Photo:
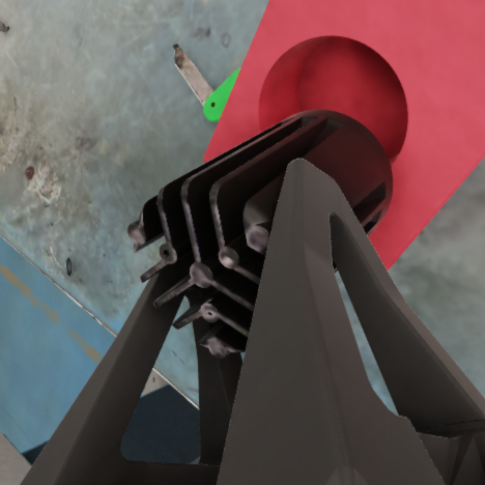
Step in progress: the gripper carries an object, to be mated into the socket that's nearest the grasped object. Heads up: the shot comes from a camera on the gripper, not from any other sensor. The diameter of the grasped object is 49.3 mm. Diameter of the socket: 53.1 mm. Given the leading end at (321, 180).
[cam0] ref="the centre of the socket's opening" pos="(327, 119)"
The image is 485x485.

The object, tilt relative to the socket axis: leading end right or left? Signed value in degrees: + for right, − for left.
-0.1
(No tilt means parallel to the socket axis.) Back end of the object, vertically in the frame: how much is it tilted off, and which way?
1.6°, up
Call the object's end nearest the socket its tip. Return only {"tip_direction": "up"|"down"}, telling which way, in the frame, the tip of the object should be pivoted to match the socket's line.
{"tip_direction": "up"}
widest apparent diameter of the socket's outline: 158 px
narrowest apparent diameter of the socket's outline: 148 px
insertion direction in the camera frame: [0.50, -0.38, 0.78]
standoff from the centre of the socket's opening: 4.6 mm
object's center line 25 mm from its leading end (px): (291, 203)
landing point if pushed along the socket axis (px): (326, 176)
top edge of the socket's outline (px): (333, 35)
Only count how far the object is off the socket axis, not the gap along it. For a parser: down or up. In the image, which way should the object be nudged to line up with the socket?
up
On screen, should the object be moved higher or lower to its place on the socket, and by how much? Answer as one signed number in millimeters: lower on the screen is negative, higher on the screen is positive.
+20.6 mm
